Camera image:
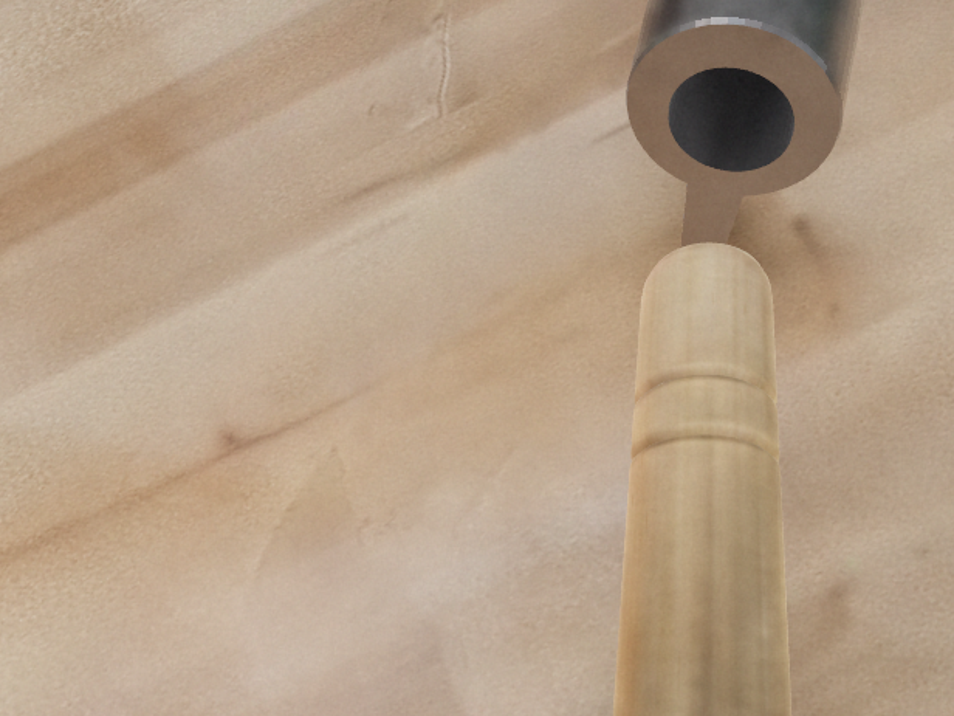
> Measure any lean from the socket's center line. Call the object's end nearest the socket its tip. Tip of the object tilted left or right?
Left
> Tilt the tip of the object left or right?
Right
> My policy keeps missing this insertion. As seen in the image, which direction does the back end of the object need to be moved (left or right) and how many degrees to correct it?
Left, 9 degrees
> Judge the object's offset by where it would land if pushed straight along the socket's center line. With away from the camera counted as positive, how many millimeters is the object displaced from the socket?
-2.4 mm
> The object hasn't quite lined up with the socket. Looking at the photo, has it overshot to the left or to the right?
It has overshot to the right.
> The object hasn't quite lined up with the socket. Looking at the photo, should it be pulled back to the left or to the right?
It should be pulled back to the left.
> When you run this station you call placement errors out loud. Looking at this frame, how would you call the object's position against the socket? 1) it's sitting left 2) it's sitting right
2
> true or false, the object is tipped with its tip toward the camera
false
